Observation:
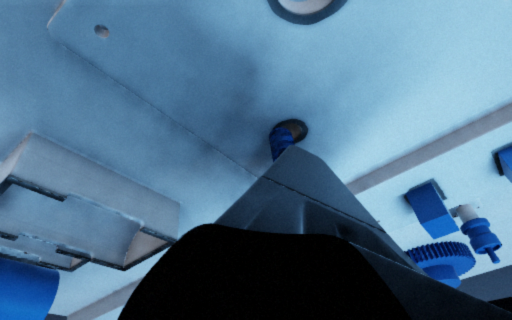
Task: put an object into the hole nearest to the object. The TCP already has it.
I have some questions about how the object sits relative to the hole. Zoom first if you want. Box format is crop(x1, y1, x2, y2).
crop(220, 100, 320, 200)
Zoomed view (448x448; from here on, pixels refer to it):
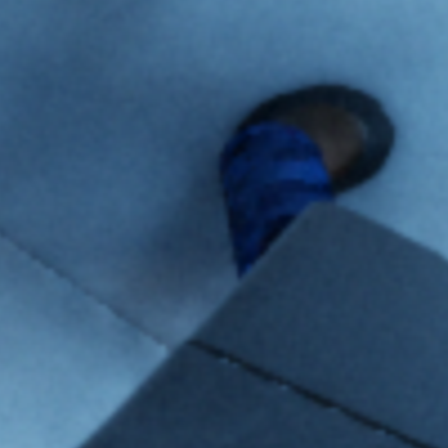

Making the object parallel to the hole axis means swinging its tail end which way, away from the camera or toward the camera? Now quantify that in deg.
Away, 8°

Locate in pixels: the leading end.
(270, 163)

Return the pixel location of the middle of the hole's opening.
(310, 147)

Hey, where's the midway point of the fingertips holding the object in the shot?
(310, 306)

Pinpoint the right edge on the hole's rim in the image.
(367, 134)

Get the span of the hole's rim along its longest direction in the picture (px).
114 px

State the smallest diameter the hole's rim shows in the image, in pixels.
79 px

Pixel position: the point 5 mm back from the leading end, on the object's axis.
(279, 203)

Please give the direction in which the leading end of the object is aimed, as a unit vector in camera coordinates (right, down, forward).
[-0.07, -0.65, 0.75]

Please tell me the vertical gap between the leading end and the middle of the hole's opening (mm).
0.8 mm
